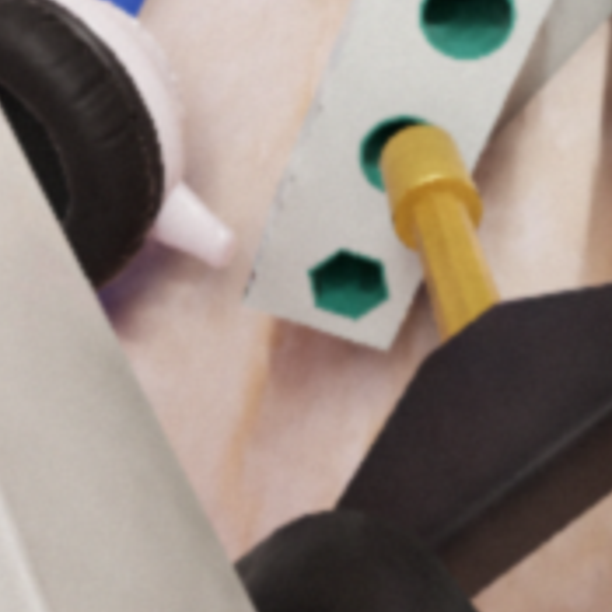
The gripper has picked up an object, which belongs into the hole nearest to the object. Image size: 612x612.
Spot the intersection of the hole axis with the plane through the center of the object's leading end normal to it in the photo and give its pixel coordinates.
[403, 190]
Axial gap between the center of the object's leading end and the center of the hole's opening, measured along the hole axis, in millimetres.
13.6 mm
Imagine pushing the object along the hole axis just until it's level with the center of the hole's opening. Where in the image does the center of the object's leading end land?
[419, 125]
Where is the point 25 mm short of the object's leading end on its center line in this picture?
[441, 226]
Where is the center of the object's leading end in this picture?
[418, 156]
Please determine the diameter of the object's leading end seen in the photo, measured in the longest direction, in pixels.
78 px
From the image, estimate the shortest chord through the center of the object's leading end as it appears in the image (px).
68 px
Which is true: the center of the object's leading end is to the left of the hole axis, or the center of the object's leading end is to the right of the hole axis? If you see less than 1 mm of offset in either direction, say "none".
right
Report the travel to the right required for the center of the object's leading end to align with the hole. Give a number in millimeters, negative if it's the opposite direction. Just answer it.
-3.0
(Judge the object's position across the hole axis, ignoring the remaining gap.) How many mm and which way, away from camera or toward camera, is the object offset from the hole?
8.1 mm toward the camera.
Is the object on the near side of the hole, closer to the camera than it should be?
Yes
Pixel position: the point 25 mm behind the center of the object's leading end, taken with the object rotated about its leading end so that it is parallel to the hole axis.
[417, 227]
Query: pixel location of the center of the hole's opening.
[405, 157]
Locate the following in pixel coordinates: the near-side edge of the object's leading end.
[419, 121]
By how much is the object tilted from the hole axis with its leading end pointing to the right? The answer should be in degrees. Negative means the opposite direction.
-10
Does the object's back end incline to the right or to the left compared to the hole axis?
right
